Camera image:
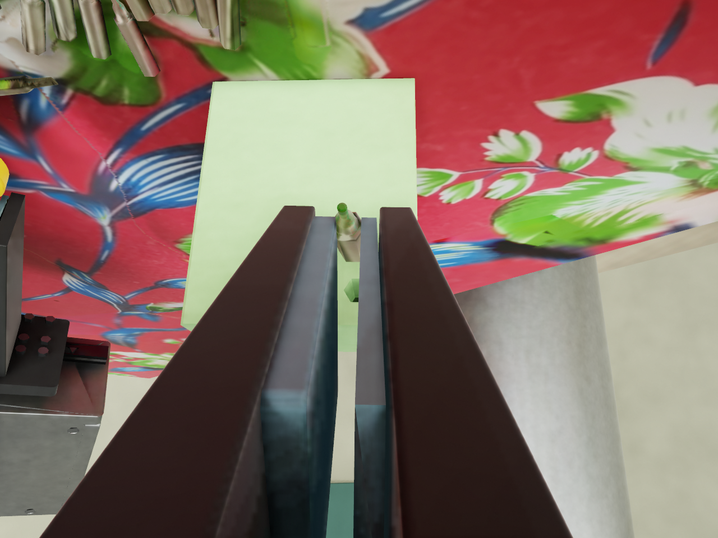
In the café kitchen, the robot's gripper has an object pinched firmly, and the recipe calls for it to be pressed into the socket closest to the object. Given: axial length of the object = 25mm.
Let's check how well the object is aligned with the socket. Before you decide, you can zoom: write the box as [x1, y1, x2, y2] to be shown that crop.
[240, 100, 520, 380]
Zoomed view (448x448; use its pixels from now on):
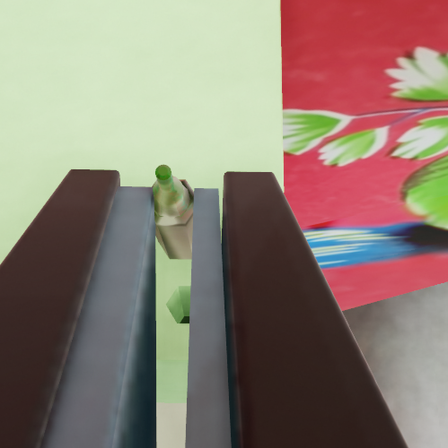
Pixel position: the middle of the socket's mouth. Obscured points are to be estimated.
[189, 304]
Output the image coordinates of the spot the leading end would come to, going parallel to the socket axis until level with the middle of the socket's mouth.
[195, 323]
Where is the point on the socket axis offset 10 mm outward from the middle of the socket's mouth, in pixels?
[185, 281]
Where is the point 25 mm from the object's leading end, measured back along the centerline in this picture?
[162, 171]
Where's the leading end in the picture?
[181, 242]
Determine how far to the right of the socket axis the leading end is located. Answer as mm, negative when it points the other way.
0.4
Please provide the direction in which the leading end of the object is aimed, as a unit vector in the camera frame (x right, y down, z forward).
[0.04, 0.17, 0.98]
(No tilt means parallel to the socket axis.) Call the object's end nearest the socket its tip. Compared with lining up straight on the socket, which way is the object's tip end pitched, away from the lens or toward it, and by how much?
Away from the lens, 9°
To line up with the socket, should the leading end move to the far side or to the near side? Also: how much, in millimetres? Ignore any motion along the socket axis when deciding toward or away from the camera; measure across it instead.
Far side, 2.7 mm
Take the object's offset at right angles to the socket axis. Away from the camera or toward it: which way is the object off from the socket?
toward
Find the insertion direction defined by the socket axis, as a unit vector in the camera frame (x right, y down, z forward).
[0.05, 0.33, 0.94]
